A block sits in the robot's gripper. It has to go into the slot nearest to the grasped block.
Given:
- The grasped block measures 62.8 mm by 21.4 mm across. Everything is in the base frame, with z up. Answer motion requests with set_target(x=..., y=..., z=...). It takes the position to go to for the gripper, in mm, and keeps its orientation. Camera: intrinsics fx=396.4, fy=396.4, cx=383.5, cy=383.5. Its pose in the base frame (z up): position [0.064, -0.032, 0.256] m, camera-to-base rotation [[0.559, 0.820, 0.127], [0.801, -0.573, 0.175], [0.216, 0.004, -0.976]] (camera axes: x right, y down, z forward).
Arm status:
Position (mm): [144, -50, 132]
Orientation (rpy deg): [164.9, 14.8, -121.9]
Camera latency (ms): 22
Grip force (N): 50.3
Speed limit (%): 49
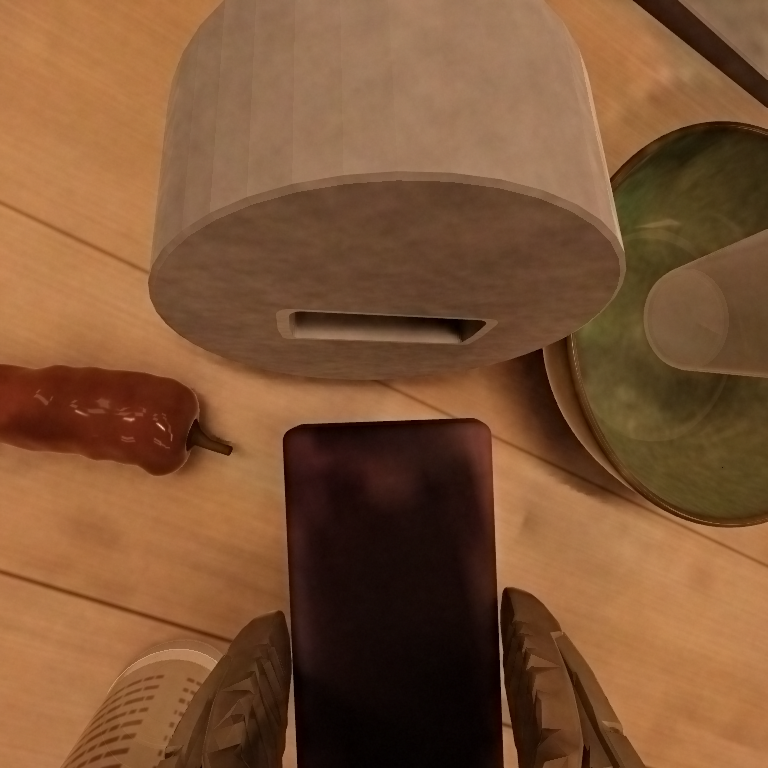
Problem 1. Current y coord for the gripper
-50 mm
